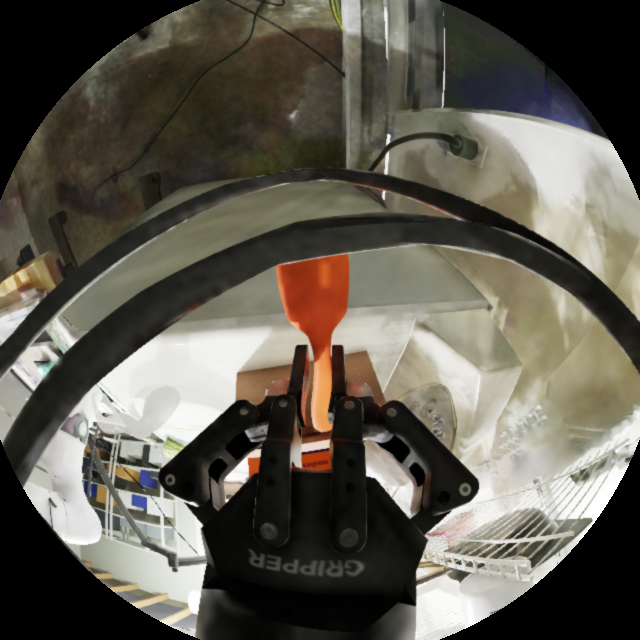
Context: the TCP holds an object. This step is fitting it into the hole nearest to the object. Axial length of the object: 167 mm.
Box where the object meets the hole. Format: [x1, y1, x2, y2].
[270, 360, 390, 480]
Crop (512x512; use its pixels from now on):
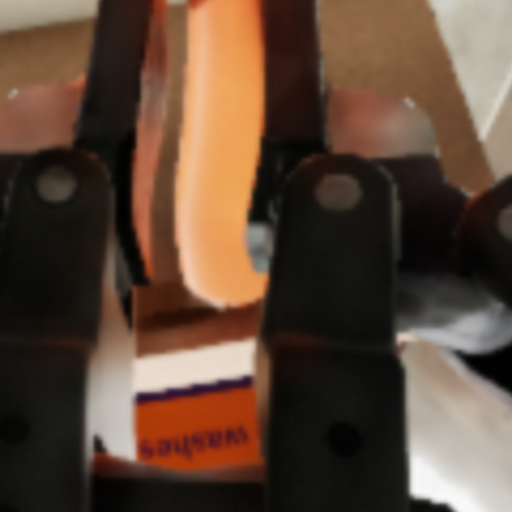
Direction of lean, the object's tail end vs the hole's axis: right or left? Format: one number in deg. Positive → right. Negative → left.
2
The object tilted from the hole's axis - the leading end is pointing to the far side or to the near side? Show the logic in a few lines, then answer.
If it were straight, the object would be seen about 19° from end-on
It's seen about 29° from end-on
Its tail end leans 29 - 19 = 10° to the far side, so its leading end points to the near side
Answer: near side
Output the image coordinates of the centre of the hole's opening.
[165, 305]
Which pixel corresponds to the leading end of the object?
[240, 291]
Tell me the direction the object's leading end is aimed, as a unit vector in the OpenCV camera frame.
[0.06, 0.82, 0.57]
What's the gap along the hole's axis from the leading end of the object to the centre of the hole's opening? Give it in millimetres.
Can't tell exactly from this far: probably 0 to 12 mm. A closer look would help.
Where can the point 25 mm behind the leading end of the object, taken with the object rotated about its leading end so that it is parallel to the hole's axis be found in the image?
[234, 250]
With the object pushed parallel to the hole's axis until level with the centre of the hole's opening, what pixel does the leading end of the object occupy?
[240, 295]
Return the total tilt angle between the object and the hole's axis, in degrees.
10
